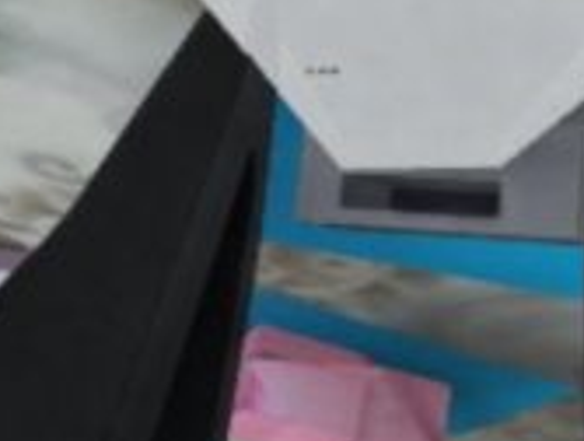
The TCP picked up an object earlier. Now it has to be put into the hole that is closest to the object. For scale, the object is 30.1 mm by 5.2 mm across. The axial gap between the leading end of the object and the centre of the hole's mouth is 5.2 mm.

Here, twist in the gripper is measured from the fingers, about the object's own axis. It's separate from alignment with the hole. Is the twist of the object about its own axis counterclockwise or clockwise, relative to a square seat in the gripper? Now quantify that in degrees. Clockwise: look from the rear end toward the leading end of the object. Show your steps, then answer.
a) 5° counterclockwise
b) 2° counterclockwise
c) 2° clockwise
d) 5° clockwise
Across its leading end, its midline runs from [340, 155] to [501, 153]
Square in the fingers, that would run from [340, 148] to [501, 160]
So it's rolled about 5° counterclockwise
Answer: a
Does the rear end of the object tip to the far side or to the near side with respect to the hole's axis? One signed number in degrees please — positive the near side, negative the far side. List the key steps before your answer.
Leading end at [421, 154]
50 mm back along its center line: [425, 131]
If it were straight, that would be at [333, 120]
The difference has a component of 87.0 px to the near side
At about 6.33 px/mm, that's 87.0 / 6.33 = 13.7 mm
Its rear end leans asin(13.7 / 50) = 16° that way, so its leading end points to the far side
Answer: 16
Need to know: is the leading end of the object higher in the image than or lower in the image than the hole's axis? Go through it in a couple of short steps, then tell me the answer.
Leading end at [421, 154], hole at [419, 195]
Gap along the axis ≈ 5.2 mm
Pushed straight in, it lands at [428, 157]
Its miss has a component of 38.9 px toward the top of the picture
Scale that way ≈ 5.26 px/mm
Offset = 38.9 / 5.26 = 7.4 mm
Answer: higher
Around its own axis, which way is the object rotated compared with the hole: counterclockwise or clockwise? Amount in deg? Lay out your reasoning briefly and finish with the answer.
Across its leading end, its midline runs from [340, 155] to [501, 153]
Matched to the hole, that would run from [340, 148] to [501, 160]
So it's rolled about 5° counterclockwise
Answer: counterclockwise, 5°
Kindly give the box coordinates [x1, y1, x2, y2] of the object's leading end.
[340, 140, 501, 169]
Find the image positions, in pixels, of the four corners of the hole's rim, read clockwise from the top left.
[342, 173], [501, 182], [499, 218], [338, 208]
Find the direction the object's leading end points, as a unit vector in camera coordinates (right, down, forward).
[-0.10, 0.15, 0.98]
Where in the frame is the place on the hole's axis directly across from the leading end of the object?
[412, 193]
